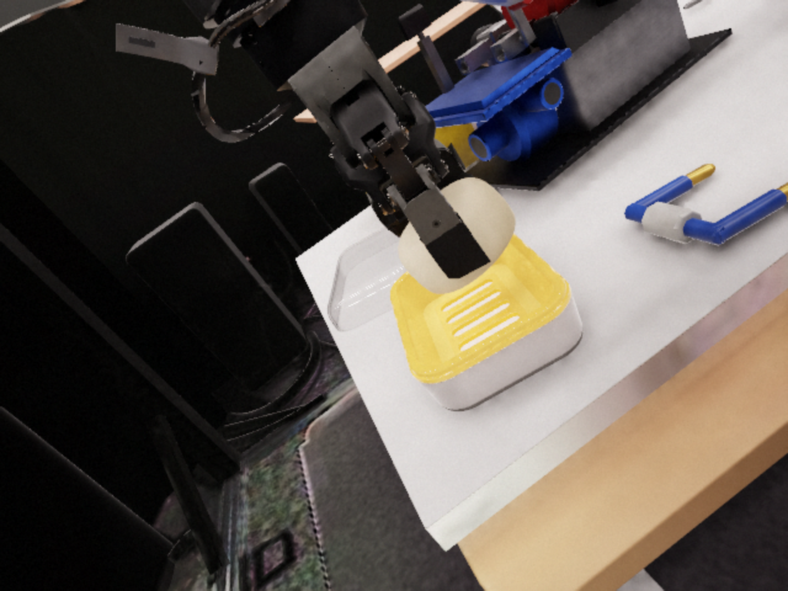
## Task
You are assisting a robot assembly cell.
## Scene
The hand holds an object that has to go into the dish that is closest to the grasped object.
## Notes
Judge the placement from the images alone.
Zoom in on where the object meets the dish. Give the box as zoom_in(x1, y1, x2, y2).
zoom_in(320, 30, 760, 470)
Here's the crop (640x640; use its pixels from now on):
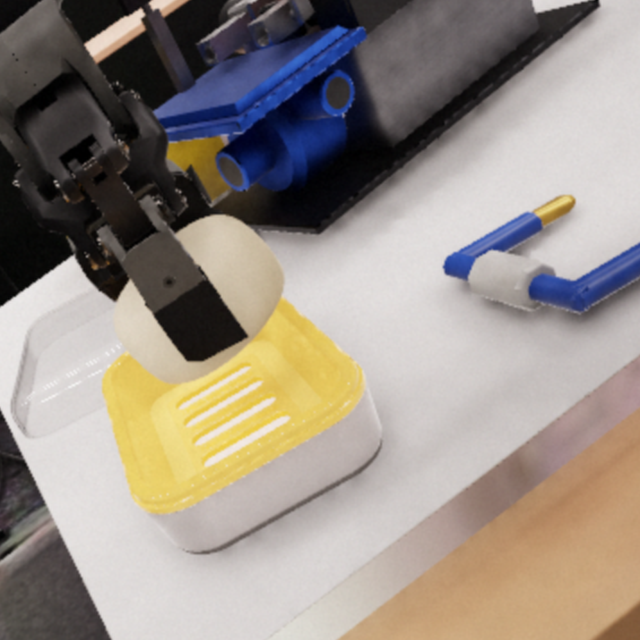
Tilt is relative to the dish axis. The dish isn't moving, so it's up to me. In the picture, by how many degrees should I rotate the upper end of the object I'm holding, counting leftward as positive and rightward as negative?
-12.8°
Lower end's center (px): (220, 324)
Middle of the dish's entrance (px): (206, 372)
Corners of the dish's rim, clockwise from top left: (105, 367), (249, 279), (356, 381), (147, 501)
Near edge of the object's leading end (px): (240, 355)
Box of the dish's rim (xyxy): [105, 279, 356, 501]
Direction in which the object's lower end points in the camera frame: [0.69, 0.62, 0.37]
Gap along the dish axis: 16.3 mm
